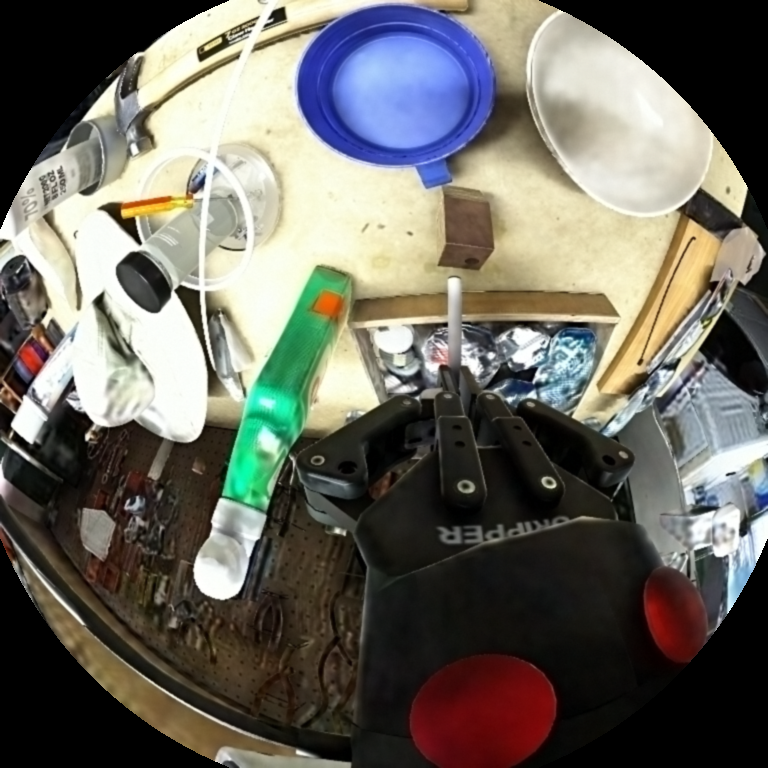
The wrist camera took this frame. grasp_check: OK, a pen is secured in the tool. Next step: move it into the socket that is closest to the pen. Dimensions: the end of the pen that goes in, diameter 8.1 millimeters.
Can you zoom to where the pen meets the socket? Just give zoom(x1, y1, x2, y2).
zoom(430, 240, 530, 340)
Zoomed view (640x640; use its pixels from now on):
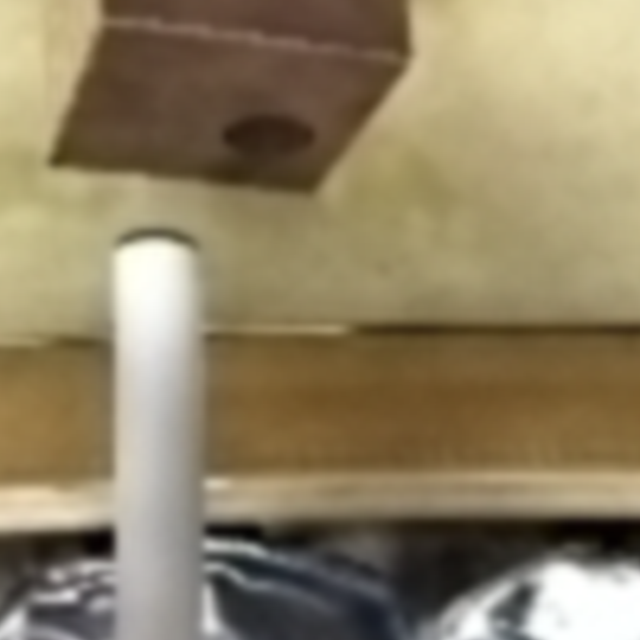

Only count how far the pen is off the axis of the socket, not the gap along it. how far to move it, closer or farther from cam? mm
farther, 5 mm

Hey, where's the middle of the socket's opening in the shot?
[269, 135]

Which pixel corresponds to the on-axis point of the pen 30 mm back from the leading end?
[159, 553]

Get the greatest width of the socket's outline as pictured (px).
91 px

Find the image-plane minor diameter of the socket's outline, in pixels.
39 px

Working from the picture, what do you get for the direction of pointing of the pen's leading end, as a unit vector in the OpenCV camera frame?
[0.03, -1.00, -0.02]

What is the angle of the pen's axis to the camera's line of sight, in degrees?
69°

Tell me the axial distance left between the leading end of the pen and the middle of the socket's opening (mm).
14 mm

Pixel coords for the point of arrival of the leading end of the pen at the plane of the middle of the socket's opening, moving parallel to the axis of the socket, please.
[153, 111]

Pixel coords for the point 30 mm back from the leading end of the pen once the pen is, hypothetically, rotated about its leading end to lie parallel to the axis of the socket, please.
[157, 551]
